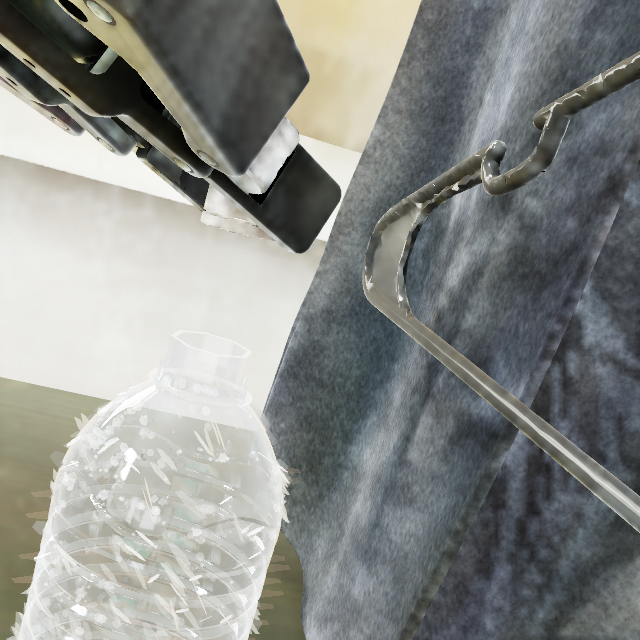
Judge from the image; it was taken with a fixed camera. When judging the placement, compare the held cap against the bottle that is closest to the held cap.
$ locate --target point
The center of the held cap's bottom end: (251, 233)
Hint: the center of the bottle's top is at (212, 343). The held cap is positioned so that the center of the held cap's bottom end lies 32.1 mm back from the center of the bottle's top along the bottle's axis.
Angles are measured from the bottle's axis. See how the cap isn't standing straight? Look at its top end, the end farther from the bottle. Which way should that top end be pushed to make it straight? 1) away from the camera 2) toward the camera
2

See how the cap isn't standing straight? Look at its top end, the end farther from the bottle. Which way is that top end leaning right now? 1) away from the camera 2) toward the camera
1

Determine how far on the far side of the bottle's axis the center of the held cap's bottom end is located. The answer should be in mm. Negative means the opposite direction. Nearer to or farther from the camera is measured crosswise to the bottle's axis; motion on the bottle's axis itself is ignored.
4

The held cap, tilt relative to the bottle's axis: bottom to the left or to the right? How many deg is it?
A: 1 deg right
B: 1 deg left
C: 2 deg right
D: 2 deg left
C

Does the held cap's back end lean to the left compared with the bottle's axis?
yes
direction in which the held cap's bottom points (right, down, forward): [-0.23, 0.96, 0.14]
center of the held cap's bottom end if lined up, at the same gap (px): (242, 232)
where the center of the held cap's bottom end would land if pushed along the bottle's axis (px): (222, 343)
